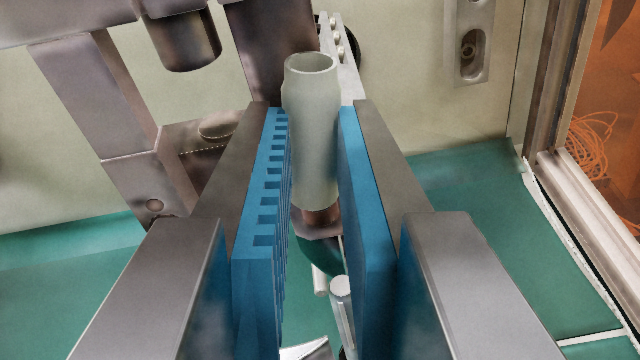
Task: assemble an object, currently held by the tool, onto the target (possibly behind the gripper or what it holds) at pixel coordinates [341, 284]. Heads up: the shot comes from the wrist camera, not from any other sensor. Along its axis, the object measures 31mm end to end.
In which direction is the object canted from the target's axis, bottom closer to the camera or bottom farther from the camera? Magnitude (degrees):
Closer, 3.2 degrees
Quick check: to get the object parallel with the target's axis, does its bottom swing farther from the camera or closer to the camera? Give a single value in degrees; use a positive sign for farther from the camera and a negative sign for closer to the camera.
3.2
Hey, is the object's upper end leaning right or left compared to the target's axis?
Right
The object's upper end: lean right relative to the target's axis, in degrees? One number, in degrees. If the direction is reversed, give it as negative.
9.9
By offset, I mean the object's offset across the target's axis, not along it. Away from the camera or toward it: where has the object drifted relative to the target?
Away from it
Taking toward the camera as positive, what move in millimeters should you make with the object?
7.1 mm
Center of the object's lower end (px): (313, 194)
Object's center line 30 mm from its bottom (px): (310, 64)
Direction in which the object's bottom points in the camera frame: [0.01, 0.78, 0.63]
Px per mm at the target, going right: 4.1
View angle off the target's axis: 33.6 degrees
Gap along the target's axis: 25.2 mm
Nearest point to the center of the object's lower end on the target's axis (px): (325, 216)
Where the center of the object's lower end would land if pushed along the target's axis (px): (330, 263)
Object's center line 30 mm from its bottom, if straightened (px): (282, 74)
